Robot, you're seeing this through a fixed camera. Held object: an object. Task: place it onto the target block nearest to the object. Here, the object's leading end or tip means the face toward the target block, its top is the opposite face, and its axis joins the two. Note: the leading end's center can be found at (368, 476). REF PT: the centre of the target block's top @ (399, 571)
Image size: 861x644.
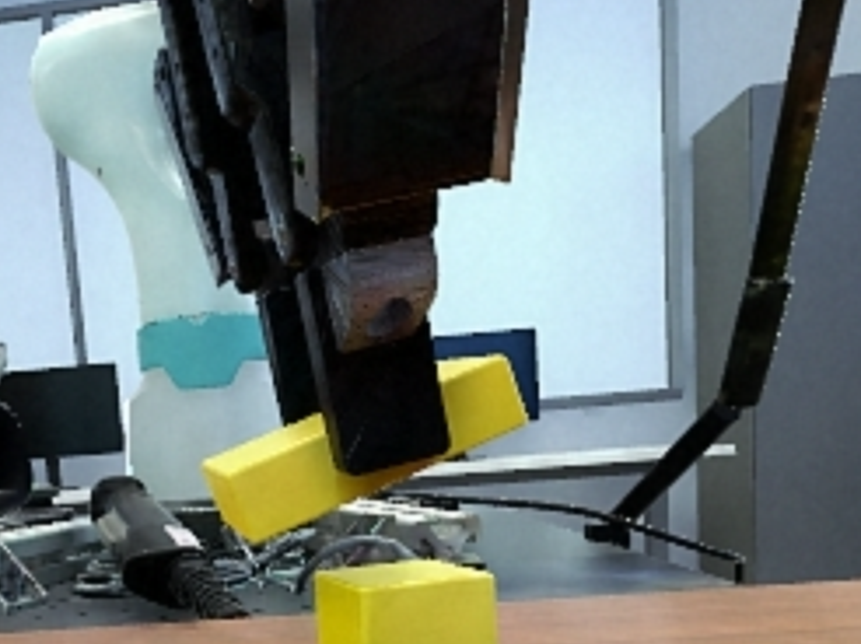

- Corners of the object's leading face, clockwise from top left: (224, 524), (462, 419), (531, 423), (254, 547)
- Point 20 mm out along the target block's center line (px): (393, 475)
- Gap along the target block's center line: 20 mm
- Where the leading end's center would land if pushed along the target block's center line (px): (374, 572)
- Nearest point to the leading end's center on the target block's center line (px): (393, 475)
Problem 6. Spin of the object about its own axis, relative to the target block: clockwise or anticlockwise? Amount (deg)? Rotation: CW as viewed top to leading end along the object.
Clockwise, 2°
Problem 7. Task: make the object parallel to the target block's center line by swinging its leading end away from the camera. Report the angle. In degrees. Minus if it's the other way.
-12
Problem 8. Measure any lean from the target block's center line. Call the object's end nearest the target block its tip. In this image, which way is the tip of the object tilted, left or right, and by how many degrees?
Right, 15 degrees
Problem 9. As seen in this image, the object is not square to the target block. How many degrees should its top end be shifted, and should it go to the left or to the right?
15 degrees, to the right
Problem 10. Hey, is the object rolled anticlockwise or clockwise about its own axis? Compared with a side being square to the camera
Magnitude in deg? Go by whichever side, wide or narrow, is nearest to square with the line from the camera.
Anticlockwise, 18°
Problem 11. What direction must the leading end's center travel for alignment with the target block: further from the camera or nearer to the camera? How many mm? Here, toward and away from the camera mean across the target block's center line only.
Unclear from this view: somewhere between 4 mm nearer and 17 mm further. A closer look or another angle would help.
